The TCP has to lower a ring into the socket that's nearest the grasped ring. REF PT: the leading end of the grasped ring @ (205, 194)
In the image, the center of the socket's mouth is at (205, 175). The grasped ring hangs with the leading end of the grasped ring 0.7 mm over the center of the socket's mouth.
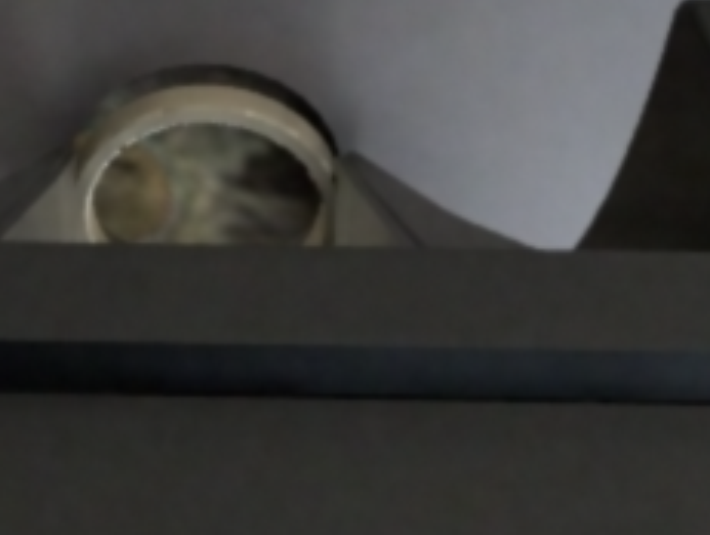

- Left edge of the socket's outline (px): (68, 172)
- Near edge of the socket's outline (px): (206, 62)
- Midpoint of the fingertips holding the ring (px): (200, 183)
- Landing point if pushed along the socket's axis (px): (205, 189)

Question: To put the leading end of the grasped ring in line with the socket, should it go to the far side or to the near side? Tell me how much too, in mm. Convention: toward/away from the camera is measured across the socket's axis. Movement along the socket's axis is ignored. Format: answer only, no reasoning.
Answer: Near side, 2.0 mm
